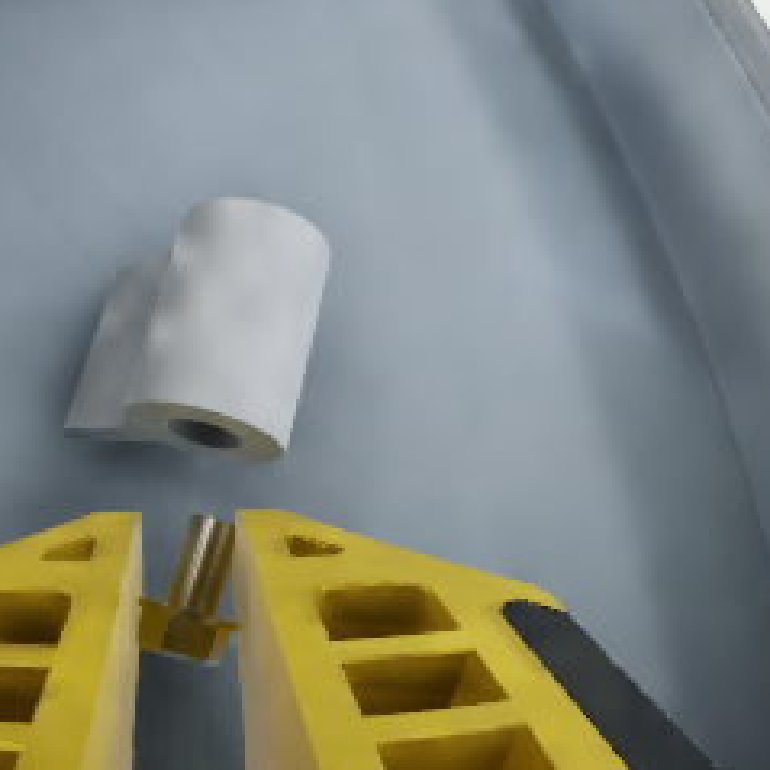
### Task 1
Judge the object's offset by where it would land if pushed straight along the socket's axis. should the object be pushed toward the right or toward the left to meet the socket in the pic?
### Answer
toward the left
